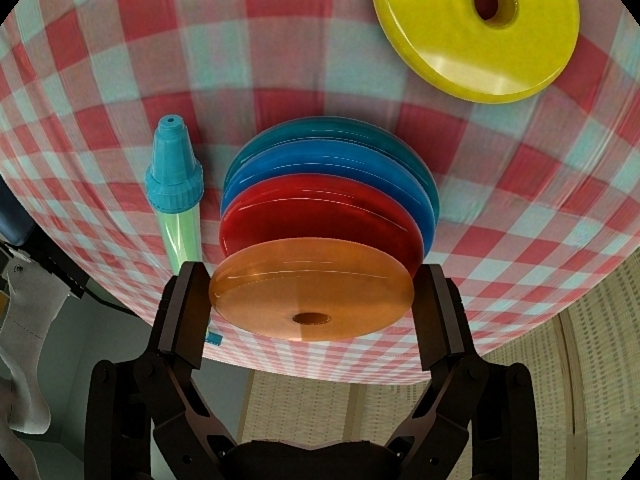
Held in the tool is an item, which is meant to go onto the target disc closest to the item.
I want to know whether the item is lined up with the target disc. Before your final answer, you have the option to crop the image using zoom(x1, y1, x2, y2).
zoom(160, 30, 500, 370)
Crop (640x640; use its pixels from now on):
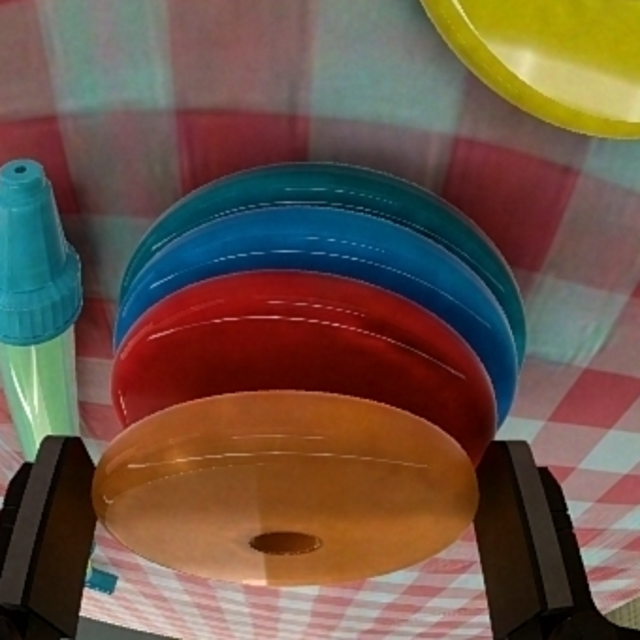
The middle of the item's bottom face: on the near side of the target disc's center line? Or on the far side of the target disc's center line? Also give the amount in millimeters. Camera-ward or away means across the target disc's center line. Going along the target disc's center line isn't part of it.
1.2 mm to the far side
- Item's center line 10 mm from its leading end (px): (285, 532)
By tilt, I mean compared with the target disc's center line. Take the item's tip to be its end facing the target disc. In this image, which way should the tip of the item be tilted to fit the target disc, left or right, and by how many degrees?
Right, 8 degrees
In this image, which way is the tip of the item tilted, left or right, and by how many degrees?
Left, 8 degrees
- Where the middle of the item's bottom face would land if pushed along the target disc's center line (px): (291, 453)
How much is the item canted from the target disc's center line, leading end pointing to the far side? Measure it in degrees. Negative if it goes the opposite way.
0
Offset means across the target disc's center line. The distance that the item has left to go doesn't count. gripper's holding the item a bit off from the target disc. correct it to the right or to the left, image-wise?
to the right
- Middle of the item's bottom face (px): (285, 493)
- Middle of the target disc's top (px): (296, 451)
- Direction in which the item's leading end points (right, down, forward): [-0.01, -0.81, 0.59]
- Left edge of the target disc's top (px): (116, 422)
